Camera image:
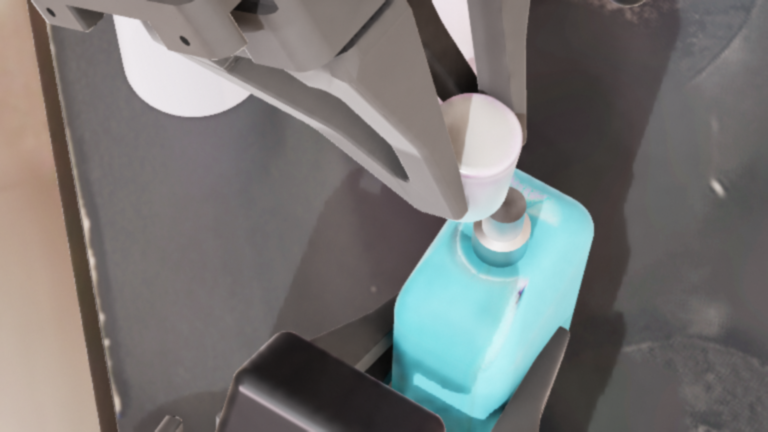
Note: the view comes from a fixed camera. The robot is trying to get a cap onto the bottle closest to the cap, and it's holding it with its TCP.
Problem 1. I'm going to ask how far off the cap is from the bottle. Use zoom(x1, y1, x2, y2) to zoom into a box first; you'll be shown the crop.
zoom(370, 80, 570, 280)
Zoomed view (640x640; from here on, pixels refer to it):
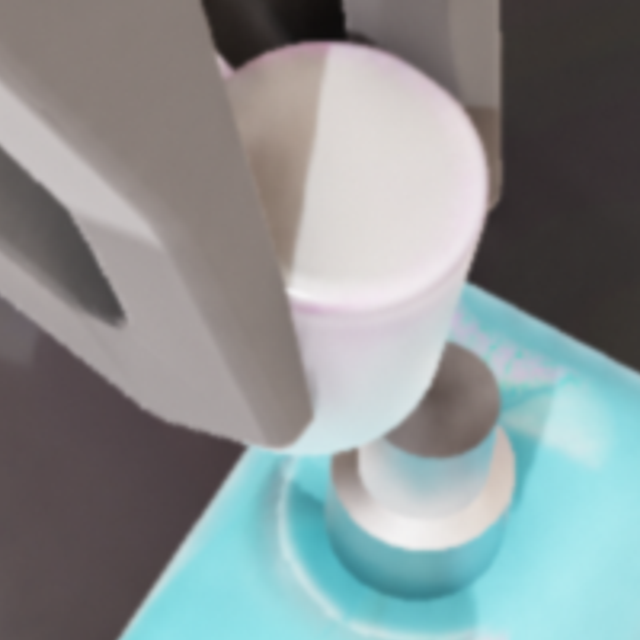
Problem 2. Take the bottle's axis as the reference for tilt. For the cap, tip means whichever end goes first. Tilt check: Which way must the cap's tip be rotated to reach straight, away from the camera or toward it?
The tip must be rotated 2° toward the camera.
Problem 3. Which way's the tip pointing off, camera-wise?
Away from the camera.
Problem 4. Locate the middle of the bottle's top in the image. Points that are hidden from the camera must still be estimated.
[433, 398]
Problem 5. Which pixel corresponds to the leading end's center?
[297, 322]
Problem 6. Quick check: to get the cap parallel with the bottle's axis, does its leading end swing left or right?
right
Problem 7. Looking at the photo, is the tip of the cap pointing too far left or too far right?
It's pointing too far left.
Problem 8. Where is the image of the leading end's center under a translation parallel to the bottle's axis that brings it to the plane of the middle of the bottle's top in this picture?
[292, 378]
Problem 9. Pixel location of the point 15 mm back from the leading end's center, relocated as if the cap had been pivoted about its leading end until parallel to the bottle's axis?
[307, 222]
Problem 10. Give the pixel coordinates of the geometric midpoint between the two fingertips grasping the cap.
[333, 312]
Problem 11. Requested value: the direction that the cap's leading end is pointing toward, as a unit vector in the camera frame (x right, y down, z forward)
[-0.08, 0.41, 0.91]
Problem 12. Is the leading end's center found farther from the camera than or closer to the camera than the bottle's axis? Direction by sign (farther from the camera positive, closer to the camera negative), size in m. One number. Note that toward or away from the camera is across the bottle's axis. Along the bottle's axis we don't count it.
0.0002
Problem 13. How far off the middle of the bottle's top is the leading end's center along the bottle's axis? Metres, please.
0.0089 m
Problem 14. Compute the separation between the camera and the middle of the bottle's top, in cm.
41.7 cm
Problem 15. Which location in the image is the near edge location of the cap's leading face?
[280, 453]
